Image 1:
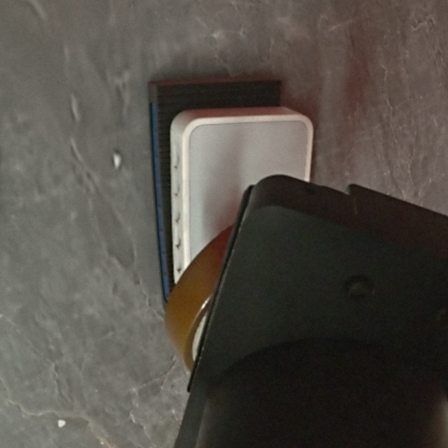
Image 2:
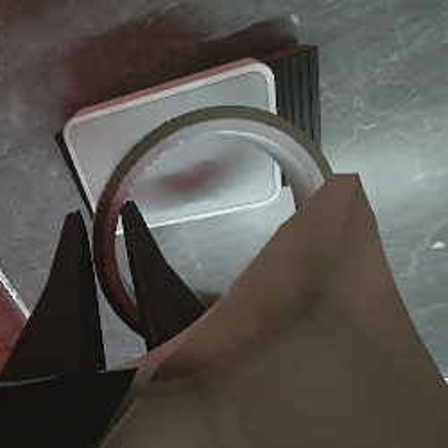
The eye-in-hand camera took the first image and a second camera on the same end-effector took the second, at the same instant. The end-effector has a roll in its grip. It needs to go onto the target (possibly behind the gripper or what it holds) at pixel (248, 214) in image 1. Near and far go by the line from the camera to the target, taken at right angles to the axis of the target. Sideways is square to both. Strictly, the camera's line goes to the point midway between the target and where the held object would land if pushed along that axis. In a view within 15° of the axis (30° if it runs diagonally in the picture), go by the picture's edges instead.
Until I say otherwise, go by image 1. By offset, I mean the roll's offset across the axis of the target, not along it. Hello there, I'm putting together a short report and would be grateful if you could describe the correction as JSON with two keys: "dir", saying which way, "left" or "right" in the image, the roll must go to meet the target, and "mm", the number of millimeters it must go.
{"dir": "right", "mm": 19}
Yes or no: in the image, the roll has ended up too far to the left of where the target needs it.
Yes
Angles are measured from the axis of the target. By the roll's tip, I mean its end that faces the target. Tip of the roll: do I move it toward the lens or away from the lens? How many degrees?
Away from the lens, 22°
